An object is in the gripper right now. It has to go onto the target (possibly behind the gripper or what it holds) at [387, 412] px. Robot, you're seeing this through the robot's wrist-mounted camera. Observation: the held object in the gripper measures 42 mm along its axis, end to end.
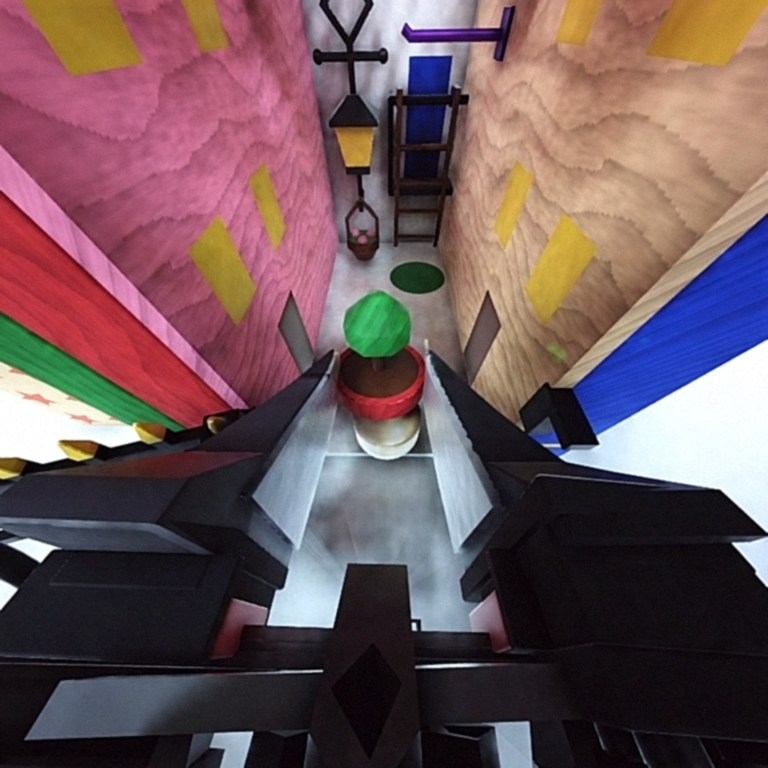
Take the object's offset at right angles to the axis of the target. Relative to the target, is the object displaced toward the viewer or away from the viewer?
Away from the viewer
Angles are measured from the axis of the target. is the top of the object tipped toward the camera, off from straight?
no
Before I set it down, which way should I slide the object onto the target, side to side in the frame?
Right
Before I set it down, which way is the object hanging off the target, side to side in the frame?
Left
